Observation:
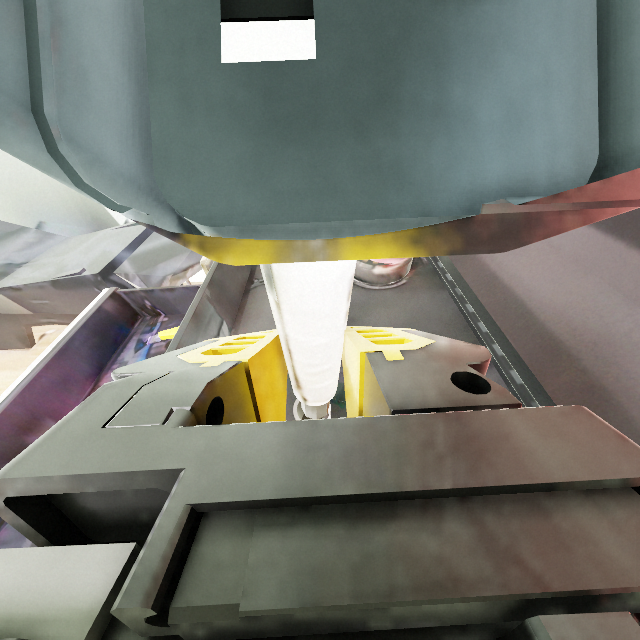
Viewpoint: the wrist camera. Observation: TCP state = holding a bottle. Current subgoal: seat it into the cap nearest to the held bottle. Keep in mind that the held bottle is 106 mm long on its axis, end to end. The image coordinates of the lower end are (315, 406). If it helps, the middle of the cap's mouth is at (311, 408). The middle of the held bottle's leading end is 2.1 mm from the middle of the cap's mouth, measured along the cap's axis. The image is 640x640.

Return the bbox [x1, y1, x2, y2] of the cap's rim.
[297, 394, 326, 423]
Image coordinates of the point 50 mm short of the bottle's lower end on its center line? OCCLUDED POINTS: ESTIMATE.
(313, 353)
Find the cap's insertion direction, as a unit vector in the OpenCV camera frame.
[0.06, 0.67, 0.74]
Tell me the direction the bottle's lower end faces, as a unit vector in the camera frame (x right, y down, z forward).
[0.01, 0.75, 0.66]
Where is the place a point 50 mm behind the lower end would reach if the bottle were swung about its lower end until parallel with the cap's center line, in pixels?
(307, 363)
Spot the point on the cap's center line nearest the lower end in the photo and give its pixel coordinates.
(311, 406)
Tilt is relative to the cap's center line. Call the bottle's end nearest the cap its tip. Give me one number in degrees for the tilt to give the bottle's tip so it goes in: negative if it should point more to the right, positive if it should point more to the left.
-4°
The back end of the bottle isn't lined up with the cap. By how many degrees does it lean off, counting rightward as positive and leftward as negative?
+4°
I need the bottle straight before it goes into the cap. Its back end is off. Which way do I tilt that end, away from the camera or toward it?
Toward the camera.
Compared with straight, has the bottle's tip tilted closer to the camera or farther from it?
Closer to the camera.
